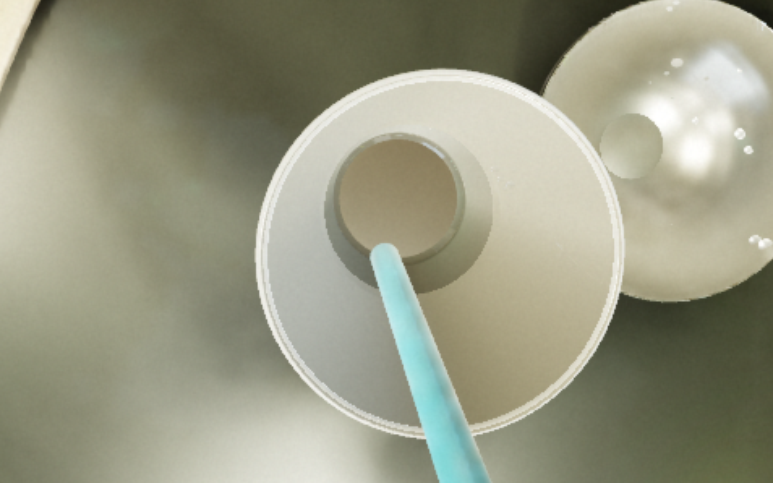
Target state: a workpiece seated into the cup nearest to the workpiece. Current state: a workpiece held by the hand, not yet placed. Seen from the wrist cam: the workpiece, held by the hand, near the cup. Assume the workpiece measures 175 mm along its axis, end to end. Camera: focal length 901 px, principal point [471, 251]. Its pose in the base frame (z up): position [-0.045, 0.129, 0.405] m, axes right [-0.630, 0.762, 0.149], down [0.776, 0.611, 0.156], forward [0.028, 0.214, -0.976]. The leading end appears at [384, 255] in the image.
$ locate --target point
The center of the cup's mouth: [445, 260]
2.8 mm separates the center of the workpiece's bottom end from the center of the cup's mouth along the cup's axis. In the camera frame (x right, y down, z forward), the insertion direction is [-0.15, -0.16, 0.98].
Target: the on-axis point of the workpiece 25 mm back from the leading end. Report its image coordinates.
[396, 290]

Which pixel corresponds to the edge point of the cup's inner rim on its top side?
[445, 78]

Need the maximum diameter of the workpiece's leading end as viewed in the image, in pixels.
29

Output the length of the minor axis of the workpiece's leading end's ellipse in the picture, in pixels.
27

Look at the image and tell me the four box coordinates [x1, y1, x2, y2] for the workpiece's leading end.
[369, 241, 398, 268]

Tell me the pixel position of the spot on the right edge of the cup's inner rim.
[618, 256]

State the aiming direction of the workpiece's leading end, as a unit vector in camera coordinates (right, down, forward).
[-0.21, -0.32, 0.92]

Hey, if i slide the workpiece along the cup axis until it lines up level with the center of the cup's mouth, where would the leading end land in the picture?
[383, 253]

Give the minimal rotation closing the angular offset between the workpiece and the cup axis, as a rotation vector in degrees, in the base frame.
[9, -5, 0]

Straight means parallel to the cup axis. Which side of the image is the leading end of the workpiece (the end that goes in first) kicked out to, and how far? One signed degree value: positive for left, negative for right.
3.5°

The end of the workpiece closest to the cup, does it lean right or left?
It leans left.

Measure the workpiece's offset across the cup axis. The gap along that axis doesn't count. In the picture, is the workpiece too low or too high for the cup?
It's too high in the picture.

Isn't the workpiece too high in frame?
Yes

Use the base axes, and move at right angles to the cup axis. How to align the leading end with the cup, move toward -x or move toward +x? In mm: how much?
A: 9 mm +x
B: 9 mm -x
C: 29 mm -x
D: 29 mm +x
B

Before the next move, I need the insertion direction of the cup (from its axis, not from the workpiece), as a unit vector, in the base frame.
[0.00, 0.00, -1.00]

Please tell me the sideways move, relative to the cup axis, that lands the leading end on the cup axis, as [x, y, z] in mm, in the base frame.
[-8.6, 14.0, 0.0]

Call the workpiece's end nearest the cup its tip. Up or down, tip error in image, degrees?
Up 9.9°

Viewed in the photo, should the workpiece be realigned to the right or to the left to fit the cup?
Right

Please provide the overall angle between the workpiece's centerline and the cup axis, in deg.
10.5
